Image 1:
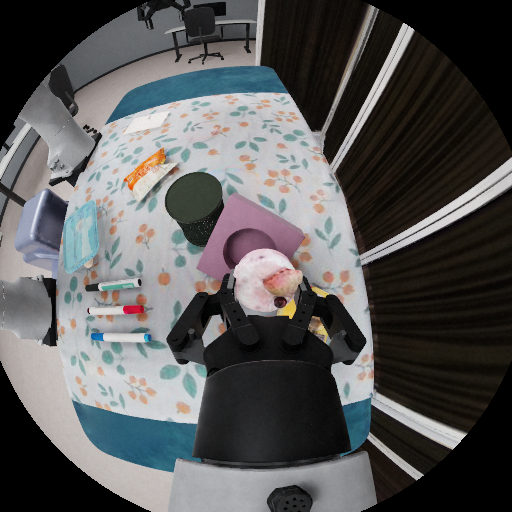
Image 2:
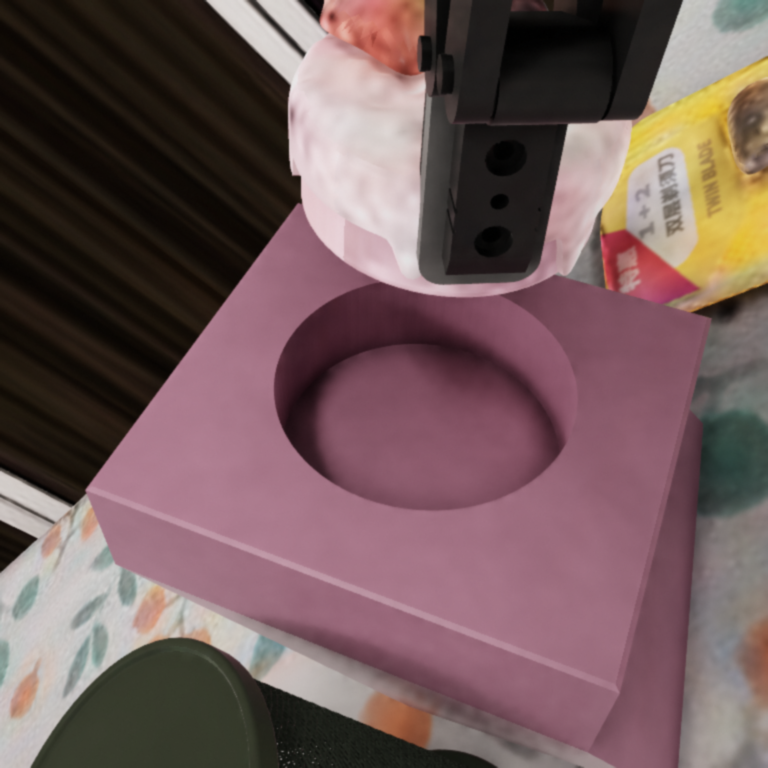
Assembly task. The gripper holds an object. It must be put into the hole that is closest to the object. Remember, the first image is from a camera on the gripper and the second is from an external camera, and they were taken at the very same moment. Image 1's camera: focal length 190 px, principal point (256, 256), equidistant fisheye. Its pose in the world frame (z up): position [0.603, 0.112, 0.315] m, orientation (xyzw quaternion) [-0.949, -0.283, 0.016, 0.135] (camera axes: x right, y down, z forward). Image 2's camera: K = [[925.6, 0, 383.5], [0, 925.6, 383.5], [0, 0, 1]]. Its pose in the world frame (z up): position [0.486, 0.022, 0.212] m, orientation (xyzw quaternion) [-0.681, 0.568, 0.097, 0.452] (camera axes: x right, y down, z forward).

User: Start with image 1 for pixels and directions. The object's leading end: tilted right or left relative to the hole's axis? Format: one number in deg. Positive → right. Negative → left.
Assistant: -0.9
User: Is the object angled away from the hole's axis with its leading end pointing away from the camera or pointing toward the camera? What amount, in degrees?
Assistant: Toward, 2.3°
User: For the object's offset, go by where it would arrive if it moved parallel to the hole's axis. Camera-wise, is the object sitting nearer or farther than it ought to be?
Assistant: farther
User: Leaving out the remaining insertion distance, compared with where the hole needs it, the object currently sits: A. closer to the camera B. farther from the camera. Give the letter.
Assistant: B
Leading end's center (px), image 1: (265, 273)
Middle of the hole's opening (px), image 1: (249, 254)
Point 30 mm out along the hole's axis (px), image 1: (247, 265)
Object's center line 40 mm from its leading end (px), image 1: (264, 296)
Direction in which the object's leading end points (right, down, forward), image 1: [0.05, -0.47, 0.88]
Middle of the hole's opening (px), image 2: (425, 382)
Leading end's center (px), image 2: (447, 201)
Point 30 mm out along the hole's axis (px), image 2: (433, 286)
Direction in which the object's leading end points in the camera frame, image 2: [-0.06, 0.66, 0.75]
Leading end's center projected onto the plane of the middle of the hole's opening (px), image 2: (436, 317)
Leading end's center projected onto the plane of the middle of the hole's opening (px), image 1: (265, 259)
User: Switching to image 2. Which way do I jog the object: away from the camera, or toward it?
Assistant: toward
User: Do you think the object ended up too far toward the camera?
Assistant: No
